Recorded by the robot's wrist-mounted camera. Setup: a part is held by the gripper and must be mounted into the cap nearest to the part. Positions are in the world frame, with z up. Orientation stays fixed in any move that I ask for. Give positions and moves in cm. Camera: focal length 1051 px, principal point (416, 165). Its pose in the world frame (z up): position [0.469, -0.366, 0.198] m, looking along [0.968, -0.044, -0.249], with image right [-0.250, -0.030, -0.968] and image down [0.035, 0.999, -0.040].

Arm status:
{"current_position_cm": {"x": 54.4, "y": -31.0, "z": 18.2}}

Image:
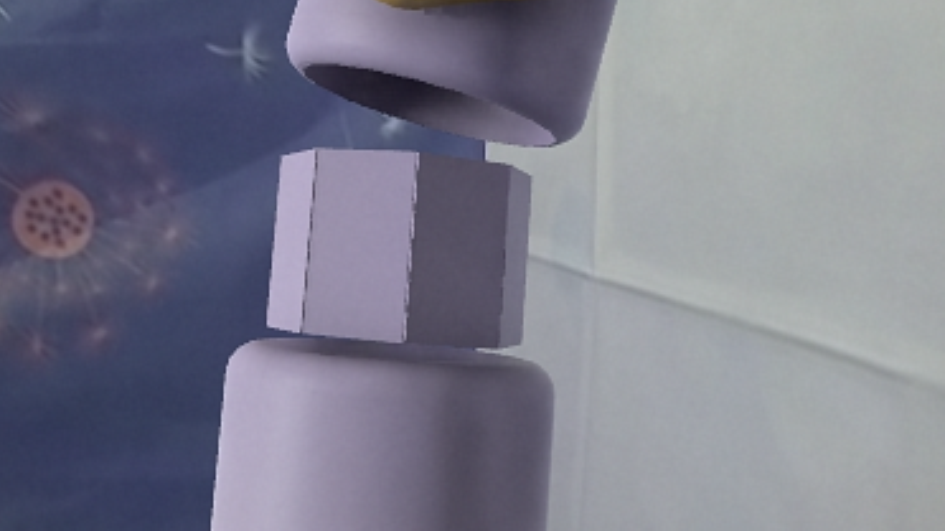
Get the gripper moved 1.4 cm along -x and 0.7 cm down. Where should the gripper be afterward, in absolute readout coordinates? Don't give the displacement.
{"x": 53.0, "y": -31.0, "z": 17.5}
